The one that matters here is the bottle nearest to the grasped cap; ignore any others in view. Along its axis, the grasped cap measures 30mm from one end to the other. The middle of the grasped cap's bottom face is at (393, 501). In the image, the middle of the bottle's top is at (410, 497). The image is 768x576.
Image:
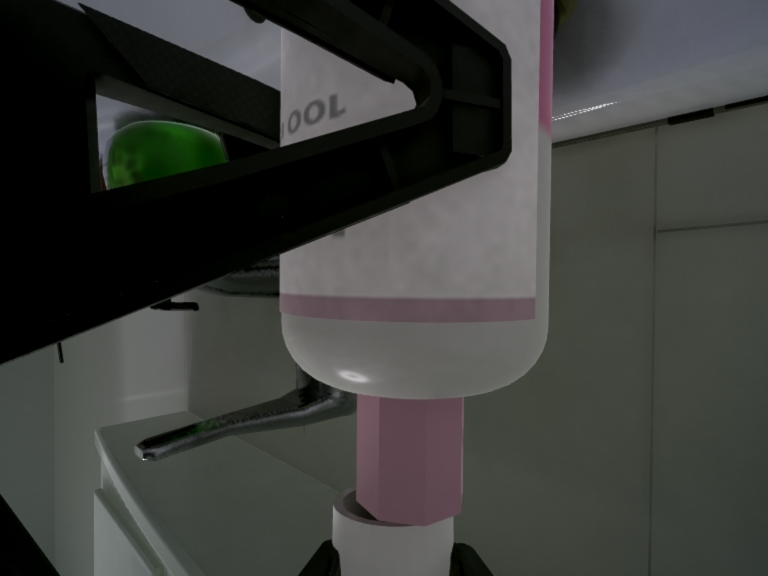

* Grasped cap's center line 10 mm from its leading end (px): (392, 554)
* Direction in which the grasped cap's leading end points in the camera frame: [0.01, -0.99, 0.11]
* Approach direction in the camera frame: [0.01, -1.00, -0.02]
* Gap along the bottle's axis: 0.007 m
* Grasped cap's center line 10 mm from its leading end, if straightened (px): (392, 551)
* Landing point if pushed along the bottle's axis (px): (393, 467)
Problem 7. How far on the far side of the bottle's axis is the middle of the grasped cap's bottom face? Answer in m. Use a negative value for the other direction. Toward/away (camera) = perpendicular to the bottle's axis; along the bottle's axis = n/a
0.012
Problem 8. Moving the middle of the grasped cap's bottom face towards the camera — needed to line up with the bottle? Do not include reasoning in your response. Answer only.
Yes
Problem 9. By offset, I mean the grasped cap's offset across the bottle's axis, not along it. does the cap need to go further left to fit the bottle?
no
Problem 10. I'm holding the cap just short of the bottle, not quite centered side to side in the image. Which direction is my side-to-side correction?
Rightward.
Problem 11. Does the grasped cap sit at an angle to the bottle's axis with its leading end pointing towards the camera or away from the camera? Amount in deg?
Away, 7 deg
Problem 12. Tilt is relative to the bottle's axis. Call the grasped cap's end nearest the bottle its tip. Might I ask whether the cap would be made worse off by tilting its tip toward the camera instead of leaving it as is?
No
